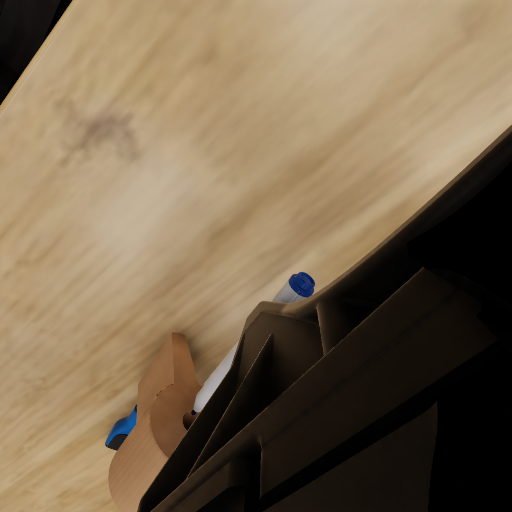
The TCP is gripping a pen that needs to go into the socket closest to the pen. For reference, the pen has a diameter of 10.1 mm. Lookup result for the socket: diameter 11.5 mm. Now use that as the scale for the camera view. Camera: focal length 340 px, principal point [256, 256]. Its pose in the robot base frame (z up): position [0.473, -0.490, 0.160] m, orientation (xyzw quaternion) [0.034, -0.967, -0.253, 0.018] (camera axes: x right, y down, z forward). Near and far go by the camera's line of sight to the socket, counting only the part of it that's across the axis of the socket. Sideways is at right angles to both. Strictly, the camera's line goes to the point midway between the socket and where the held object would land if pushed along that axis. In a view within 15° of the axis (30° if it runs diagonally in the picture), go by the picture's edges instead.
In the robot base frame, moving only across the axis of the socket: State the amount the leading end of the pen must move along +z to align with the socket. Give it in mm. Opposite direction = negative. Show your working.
Move right ≈ 2.9 mm, along [-0.79, 0.41, 0.46]
Move farther from the camera ≈ -2.6 mm, along [-0.41, 0.21, -0.89]
z: 2.9 × 0.46 + -2.6 × -0.89 = 3.6 mm
Answer: 3.6
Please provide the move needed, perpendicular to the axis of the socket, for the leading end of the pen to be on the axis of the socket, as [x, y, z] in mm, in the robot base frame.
[-1.2, 0.6, 3.6]
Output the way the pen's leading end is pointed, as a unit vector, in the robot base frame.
[0.45, 0.89, -0.06]
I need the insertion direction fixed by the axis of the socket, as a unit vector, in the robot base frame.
[0.46, 0.89, 0.00]
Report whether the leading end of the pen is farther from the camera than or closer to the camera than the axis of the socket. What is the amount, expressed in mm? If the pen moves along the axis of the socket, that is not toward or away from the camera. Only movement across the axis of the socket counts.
Farther, 2.6 mm
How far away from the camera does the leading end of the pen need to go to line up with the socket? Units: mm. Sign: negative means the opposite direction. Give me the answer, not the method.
-2.6
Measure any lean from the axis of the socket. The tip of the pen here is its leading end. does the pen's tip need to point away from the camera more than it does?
no
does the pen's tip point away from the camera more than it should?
yes
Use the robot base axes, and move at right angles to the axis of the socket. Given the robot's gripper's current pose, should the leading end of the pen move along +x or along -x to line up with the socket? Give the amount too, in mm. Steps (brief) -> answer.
Move right ≈ 2.9 mm, along [-0.79, 0.41, 0.46]
Move farther from the camera ≈ -2.6 mm, along [-0.41, 0.21, -0.89]
x: 2.9 × -0.79 + -2.6 × -0.41 = -1.2 mm
Answer: -x, 1.2 mm
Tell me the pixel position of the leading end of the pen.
[192, 413]
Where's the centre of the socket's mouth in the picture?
[193, 422]
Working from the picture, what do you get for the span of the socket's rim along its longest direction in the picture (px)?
24 px
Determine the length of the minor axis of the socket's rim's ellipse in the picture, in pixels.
20 px
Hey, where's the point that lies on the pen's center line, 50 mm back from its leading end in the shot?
[243, 354]
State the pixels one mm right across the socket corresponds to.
2.1
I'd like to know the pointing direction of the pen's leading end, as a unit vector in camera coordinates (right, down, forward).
[-0.51, 0.72, 0.47]
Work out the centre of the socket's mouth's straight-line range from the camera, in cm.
18.6 cm
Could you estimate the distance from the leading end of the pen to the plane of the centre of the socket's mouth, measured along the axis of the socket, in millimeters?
0.6 mm
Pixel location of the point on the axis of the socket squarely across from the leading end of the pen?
[194, 421]
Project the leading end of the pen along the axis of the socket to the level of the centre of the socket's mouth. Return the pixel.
[192, 414]
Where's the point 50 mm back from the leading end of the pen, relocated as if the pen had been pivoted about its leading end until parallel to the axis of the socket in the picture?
[245, 349]
